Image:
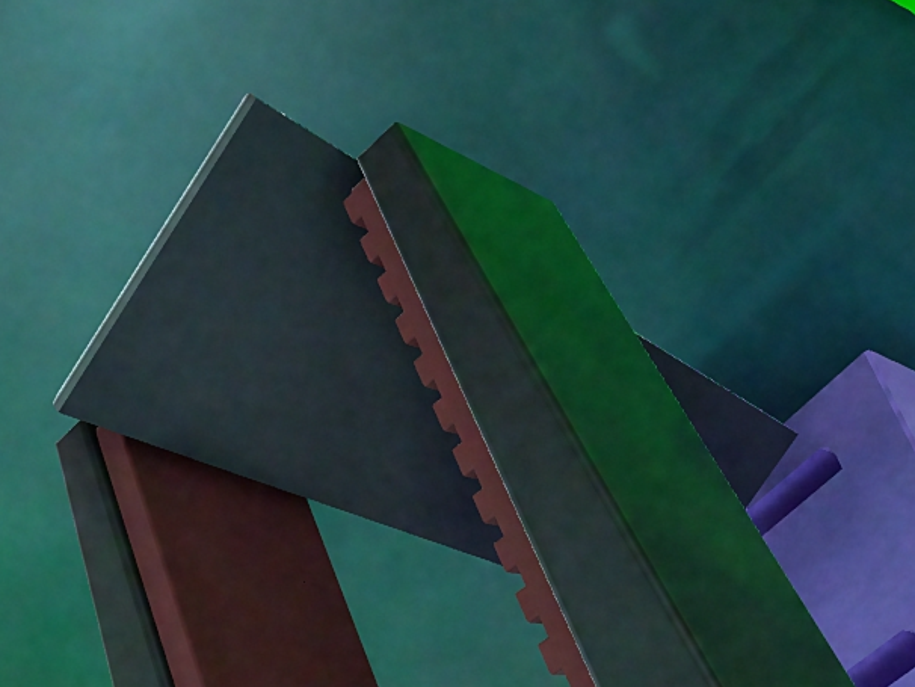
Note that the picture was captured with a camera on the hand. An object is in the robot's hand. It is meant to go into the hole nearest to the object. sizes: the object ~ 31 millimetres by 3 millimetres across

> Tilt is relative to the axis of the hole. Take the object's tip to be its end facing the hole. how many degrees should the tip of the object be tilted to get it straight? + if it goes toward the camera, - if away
+11.7°

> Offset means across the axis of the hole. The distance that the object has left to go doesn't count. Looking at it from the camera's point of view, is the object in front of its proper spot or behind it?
front

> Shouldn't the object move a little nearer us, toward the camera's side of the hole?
No

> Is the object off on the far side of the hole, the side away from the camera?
No

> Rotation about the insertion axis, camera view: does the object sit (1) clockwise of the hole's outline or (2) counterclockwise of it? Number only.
2

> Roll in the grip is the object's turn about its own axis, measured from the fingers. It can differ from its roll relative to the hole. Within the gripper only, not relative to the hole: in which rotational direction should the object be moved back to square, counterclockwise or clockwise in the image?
Clockwise

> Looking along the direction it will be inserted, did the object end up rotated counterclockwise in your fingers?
Yes

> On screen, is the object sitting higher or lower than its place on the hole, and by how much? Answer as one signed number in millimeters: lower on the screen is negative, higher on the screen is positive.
-1 mm

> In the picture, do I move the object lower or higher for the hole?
Move it higher in the picture.

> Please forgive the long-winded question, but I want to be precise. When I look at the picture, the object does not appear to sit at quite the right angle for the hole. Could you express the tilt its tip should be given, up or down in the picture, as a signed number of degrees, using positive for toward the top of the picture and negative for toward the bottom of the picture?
+4.8°
